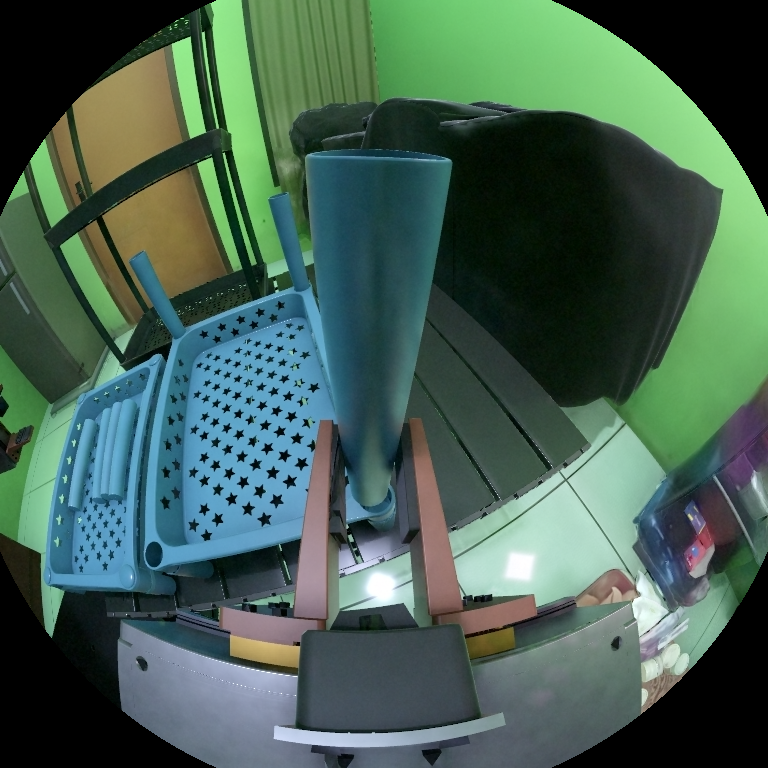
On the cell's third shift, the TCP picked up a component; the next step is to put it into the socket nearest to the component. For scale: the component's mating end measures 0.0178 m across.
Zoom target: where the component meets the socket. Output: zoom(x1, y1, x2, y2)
zoom(290, 430, 430, 570)
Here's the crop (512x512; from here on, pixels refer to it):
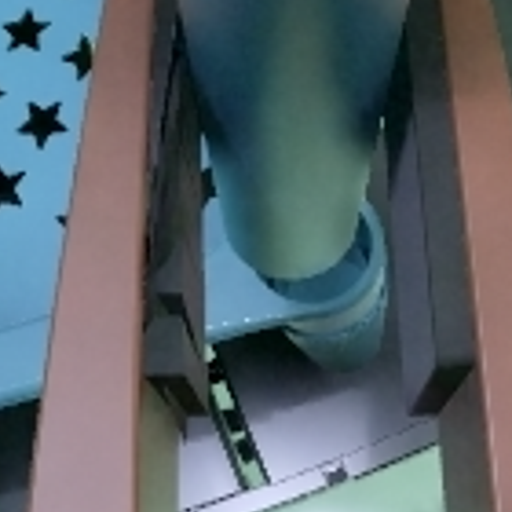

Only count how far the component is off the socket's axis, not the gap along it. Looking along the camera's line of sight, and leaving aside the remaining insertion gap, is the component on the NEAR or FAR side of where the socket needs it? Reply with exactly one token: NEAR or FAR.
NEAR

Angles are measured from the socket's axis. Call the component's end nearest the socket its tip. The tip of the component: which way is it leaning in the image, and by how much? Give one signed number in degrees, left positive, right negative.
7°

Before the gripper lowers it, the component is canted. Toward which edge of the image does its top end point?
Right

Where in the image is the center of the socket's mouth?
(310, 244)

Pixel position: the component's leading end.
(290, 219)

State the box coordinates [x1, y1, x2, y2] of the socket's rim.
[249, 188, 371, 301]

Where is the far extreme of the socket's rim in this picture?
(290, 191)

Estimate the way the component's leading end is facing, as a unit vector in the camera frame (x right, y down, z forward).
[-0.05, 0.65, 0.76]

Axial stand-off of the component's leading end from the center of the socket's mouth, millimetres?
29 mm

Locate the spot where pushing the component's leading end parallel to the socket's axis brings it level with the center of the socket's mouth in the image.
(312, 278)

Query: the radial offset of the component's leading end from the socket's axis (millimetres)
6 mm
